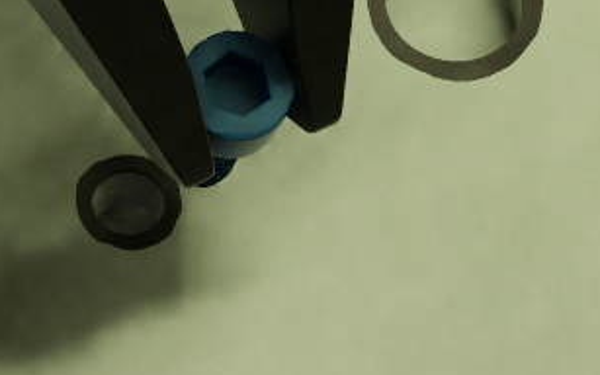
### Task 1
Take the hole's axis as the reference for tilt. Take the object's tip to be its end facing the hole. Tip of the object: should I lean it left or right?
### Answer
Right.

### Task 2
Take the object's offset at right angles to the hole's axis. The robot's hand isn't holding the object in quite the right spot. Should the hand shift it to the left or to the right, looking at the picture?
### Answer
It should shift it to the left.

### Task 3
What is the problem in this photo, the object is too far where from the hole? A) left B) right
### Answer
B

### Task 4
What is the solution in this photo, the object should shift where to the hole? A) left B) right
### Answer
A

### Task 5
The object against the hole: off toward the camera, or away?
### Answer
away

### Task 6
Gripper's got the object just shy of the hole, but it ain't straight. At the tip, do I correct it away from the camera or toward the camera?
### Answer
Toward

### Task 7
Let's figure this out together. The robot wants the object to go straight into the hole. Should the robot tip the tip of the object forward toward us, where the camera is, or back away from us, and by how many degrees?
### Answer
Forward toward us, 9 degrees.
